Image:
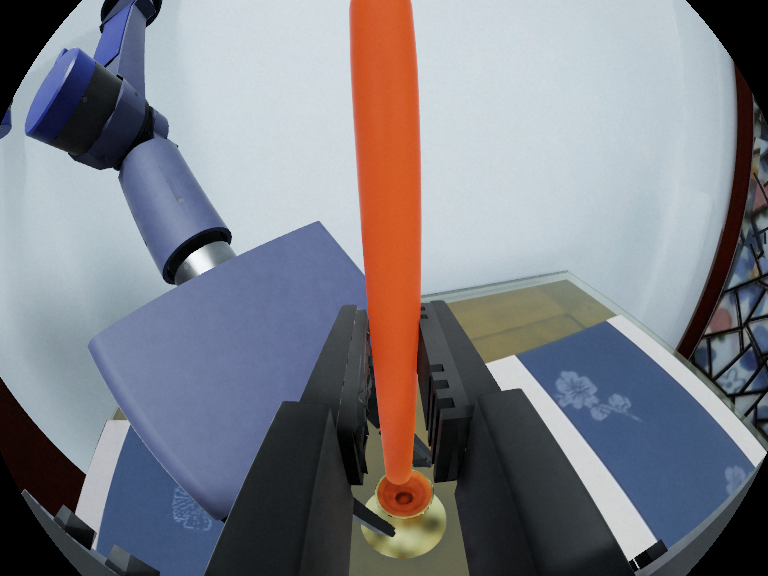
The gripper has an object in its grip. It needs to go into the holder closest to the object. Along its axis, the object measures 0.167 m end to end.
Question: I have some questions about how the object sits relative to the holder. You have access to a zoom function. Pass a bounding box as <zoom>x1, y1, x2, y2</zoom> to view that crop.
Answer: <zoom>350, 406, 520, 576</zoom>
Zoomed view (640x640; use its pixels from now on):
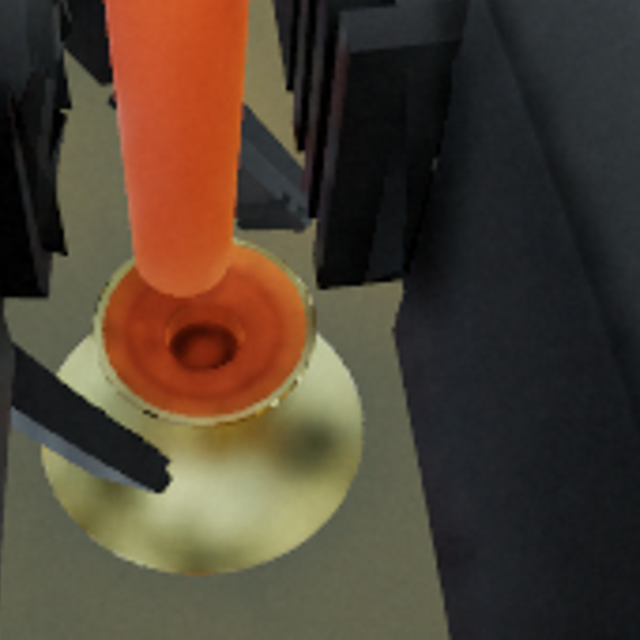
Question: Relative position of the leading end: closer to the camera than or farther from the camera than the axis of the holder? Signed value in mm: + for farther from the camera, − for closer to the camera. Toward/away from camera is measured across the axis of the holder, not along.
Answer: -6.6
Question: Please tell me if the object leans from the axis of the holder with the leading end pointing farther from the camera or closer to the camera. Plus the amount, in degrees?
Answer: 4 degrees farther
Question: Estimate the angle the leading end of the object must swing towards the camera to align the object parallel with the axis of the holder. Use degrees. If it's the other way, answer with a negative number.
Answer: 4
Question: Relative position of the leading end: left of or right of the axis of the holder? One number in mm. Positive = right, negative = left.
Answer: -2.9
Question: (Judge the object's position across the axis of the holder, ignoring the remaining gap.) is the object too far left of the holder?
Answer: yes
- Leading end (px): [182, 256]
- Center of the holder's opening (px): [204, 326]
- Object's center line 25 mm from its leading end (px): [181, 176]
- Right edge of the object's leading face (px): [230, 255]
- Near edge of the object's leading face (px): [182, 299]
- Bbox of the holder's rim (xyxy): [105, 243, 302, 413]
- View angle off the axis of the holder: 20 degrees
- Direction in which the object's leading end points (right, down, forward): [0.05, 0.84, 0.54]
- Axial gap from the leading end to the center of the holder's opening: 43.9 mm
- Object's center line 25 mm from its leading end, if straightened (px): [180, 163]
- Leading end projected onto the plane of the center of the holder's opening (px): [185, 363]
